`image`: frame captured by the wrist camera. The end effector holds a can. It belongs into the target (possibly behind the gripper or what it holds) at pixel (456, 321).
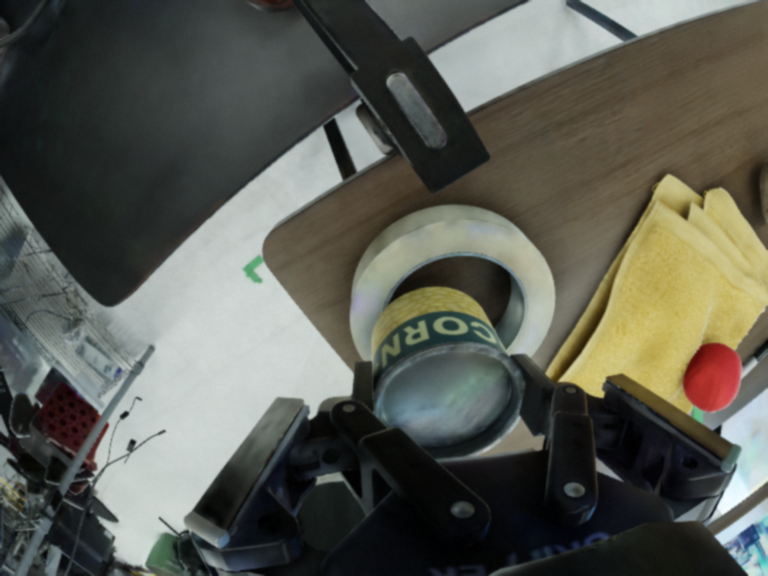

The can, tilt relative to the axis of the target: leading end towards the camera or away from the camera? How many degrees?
4° away
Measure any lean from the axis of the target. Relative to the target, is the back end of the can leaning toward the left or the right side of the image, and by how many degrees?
Toward the right side, 2 degrees
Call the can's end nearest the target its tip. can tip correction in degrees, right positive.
2
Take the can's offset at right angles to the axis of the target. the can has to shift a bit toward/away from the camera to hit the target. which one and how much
toward, 4.8 mm
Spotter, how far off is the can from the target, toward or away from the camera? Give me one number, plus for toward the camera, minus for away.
-4.8 mm
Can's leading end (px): (431, 341)
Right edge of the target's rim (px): (524, 301)
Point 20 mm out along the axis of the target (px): (464, 343)
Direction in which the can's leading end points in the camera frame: [-0.03, -0.40, 0.92]
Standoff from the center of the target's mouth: 4.8 mm
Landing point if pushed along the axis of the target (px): (430, 336)
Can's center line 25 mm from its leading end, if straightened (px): (438, 372)
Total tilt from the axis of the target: 5°
